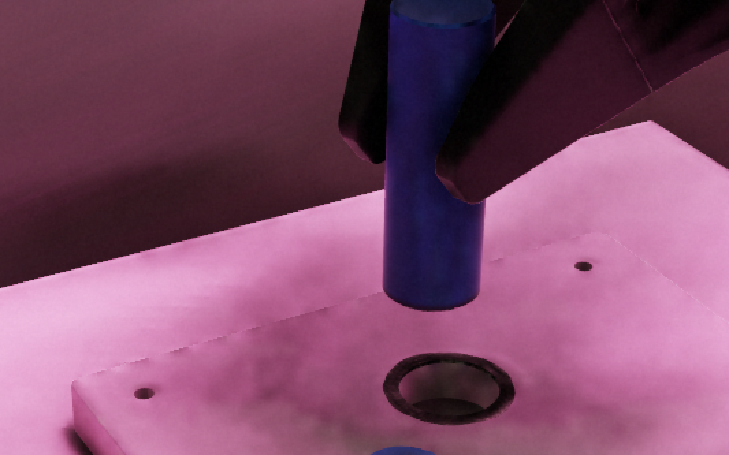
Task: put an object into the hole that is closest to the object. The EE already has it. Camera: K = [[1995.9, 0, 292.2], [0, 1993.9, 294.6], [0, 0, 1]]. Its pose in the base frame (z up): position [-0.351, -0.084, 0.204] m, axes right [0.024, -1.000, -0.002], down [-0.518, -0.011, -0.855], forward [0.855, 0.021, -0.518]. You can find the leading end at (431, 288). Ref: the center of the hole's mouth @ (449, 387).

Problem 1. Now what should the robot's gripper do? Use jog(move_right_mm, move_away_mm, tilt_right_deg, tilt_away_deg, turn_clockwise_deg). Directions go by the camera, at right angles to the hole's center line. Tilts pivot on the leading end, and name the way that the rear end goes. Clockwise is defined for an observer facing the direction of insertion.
jog(3.7, 2.8, 0, -1, 0)
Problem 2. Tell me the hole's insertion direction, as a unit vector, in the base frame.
[0.00, 0.00, -1.00]
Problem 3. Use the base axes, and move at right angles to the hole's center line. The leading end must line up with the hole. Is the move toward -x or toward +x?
+x
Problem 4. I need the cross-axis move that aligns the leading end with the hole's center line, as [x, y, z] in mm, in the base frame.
[2.6, -3.9, 0.0]
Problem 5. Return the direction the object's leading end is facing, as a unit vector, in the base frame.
[-0.01, 0.00, -1.00]
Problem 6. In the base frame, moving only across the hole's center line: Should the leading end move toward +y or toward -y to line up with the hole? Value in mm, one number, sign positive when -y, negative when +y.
3.9
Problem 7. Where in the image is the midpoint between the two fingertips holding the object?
(410, 172)
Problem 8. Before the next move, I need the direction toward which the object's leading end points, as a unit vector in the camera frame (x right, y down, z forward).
[0.00, 0.86, 0.51]
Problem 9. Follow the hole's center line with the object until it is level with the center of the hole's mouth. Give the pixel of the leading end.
(426, 395)
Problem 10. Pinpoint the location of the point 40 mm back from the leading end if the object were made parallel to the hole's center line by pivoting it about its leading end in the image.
(440, 63)
